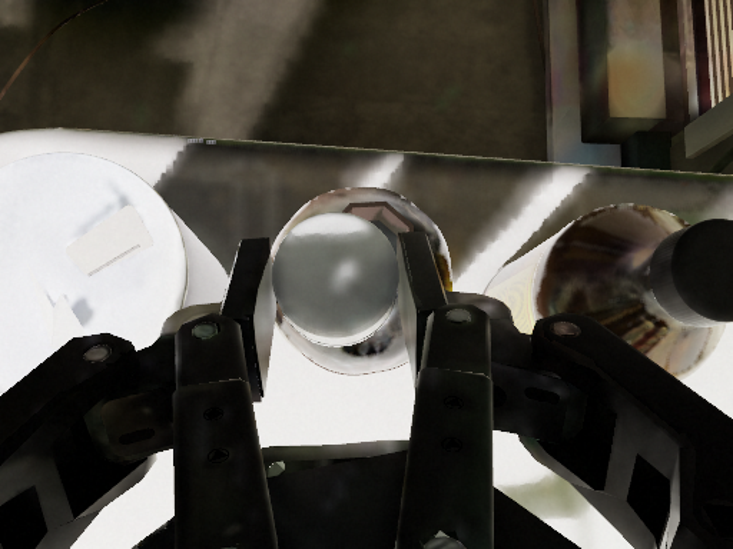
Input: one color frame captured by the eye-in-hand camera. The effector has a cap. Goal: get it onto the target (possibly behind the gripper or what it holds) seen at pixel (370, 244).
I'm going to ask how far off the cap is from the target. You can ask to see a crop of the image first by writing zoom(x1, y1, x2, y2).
zoom(140, 110, 490, 460)
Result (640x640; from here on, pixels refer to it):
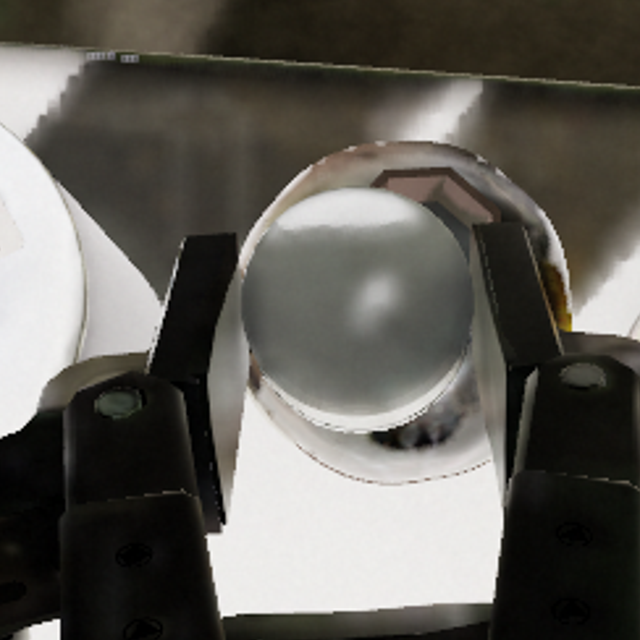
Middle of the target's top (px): [422, 246]
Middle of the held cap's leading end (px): [360, 322]
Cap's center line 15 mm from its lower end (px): [360, 305]
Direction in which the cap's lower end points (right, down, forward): [-0.04, 0.16, 0.99]
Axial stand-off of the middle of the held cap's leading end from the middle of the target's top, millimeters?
Unclear from nearly end-on: probably 0 to 17 mm. A look from the side would help.
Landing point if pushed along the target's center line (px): [360, 328]
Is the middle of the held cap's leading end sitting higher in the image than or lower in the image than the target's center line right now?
Lower
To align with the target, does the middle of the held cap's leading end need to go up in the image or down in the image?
Up
